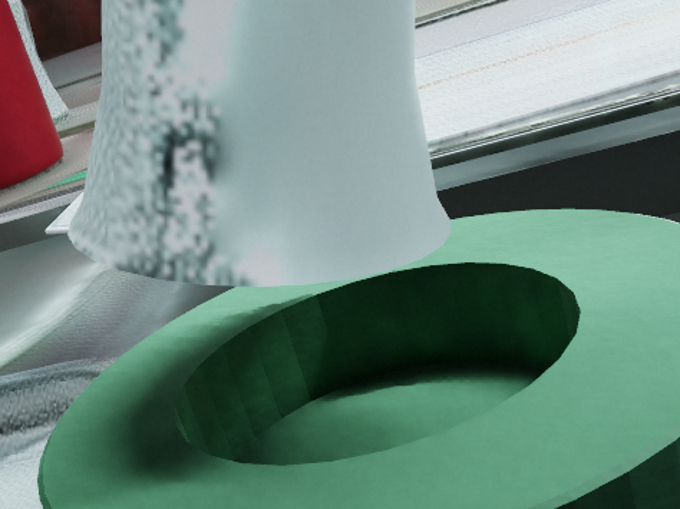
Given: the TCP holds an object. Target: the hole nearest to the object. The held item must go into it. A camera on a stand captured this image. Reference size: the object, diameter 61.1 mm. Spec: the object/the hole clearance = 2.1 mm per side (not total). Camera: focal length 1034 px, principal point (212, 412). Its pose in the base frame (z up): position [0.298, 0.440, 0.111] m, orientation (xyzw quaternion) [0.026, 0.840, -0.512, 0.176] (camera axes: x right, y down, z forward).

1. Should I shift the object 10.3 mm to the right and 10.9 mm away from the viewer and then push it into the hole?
Not yet. That move goes the wrong way. Tilt the object's rear end 18° to the left, pivoting on its leading end. Move the object 10.3 mm to the right and 10.9 mm toward the viewer. Then push it straight in.
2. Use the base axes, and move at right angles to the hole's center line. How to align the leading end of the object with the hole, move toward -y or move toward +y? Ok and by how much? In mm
9.2 mm +y
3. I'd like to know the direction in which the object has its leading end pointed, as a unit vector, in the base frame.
[0.30, 0.02, -0.95]
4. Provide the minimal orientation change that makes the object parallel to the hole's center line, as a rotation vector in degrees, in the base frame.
[-1, 18, 0]
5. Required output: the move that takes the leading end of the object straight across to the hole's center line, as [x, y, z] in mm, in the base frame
[-11.9, 9.2, 0.0]
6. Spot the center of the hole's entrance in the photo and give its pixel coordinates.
(366, 351)
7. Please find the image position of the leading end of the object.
(258, 220)
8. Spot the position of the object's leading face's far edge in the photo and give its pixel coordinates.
(249, 173)
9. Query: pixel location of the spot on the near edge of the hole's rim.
(403, 445)
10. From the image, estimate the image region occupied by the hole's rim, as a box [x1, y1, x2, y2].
[174, 262, 580, 464]
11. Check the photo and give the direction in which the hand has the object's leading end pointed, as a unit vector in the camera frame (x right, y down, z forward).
[0.02, 0.89, 0.46]
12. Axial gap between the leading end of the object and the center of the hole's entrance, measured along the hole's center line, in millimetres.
23.1 mm
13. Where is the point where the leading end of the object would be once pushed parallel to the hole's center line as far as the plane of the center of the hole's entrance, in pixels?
(299, 345)
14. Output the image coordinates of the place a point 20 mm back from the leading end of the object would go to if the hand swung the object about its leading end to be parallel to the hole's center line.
(218, 100)
